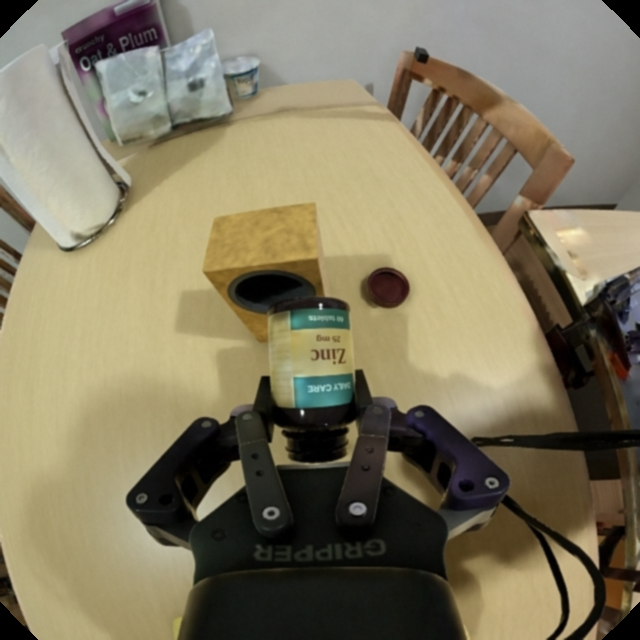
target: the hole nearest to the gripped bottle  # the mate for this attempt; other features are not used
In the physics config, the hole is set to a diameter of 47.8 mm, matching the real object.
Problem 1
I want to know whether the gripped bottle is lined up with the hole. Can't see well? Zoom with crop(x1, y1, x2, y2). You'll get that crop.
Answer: crop(130, 230, 470, 570)
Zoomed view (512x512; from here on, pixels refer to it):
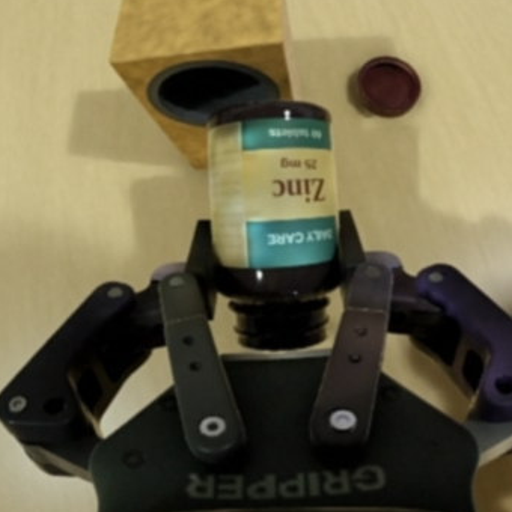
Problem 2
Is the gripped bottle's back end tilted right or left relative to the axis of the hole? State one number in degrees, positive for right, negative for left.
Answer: 3
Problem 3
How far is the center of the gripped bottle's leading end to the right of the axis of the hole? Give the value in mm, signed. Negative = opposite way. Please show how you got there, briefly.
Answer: Leading end at [268, 113], hole at [213, 98]
Gap along the axis ≈ 14.5 mm
Pushed straight in, it lands at [268, 81]
Its miss has a component of 54.7 px right
Scale that way ≈ 2.44 px/mm
Offset = 54.7 / 2.44 = 22.4 mm
Final answer: 22.4
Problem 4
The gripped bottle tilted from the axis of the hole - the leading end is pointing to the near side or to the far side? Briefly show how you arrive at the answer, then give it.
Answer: If it were straight, the gripped bottle would be seen about 62° from end-on
It's seen about 78° from end-on
Its back end leans 78 - 62 = 16° to the far side, so its leading end points to the near side
Final answer: Near side
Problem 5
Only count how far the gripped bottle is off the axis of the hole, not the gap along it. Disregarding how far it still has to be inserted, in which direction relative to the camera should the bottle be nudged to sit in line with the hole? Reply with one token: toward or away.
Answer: away
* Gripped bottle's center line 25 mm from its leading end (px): [272, 178]
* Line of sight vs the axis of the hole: 60°
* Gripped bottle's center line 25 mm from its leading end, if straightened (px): [270, 174]
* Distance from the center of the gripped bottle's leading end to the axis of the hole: 26.6 mm
